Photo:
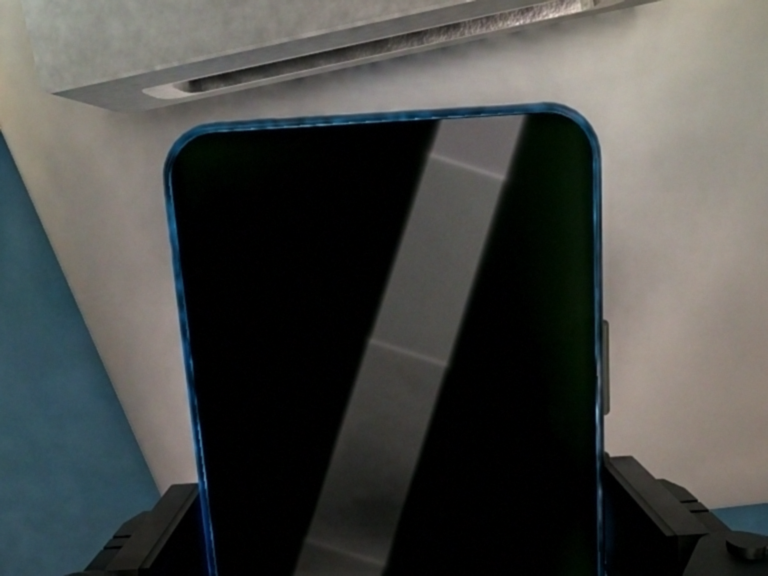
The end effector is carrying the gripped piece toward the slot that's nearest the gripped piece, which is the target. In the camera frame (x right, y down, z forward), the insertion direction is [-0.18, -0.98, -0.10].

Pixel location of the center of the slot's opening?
(383, 46)
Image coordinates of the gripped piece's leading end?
(376, 111)
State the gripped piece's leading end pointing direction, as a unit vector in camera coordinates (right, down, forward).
[-0.06, -0.98, -0.16]
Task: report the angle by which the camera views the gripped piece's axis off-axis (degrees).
85
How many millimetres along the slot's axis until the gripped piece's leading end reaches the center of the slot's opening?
12 mm
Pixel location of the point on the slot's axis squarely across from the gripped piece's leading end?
(395, 112)
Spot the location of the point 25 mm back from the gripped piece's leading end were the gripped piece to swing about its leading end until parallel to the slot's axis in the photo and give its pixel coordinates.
(402, 252)
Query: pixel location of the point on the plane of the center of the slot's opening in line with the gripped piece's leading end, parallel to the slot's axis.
(363, 41)
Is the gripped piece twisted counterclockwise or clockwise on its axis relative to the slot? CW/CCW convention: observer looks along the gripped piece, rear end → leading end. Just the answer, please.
clockwise
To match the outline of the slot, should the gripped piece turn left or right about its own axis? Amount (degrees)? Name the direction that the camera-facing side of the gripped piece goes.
5 deg left
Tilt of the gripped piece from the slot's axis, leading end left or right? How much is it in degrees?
7 deg right
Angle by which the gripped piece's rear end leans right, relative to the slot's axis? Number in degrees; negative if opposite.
-7
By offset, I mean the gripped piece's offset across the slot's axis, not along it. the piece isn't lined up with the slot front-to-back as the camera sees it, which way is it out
forward, toward the camera
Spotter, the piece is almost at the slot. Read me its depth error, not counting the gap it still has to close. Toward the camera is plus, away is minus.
+6 mm
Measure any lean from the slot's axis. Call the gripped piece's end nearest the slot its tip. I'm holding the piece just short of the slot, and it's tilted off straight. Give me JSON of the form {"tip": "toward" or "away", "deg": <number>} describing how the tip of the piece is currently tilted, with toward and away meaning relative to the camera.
{"tip": "toward", "deg": 3}
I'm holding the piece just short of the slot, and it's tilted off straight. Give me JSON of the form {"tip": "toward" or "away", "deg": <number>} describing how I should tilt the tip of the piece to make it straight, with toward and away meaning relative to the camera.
{"tip": "away", "deg": 3}
